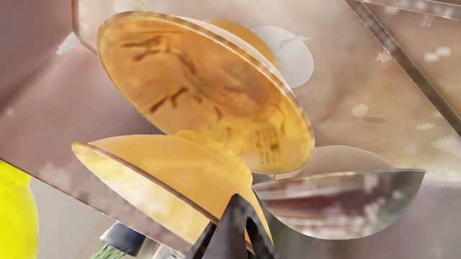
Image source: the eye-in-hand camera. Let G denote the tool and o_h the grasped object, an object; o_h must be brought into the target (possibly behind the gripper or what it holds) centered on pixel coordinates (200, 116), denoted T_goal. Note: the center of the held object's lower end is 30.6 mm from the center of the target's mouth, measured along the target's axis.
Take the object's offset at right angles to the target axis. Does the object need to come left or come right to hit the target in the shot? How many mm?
Left, 29.0 mm

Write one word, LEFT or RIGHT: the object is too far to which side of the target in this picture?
RIGHT

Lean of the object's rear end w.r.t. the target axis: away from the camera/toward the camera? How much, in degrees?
Toward, 3.4 degrees

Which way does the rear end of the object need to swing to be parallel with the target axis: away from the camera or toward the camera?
Away

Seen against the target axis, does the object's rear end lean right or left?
Left

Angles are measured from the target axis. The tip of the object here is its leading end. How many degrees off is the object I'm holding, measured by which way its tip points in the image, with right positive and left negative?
4.9°

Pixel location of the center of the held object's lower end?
(212, 160)

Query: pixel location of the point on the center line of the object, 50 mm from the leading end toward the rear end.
(178, 211)

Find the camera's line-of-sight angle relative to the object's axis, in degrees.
69.0 degrees

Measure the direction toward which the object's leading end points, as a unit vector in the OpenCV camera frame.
[0.49, -0.73, 0.48]

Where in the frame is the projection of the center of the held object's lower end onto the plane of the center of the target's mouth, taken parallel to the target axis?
(228, 131)

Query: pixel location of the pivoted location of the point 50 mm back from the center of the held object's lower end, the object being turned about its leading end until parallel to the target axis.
(182, 214)
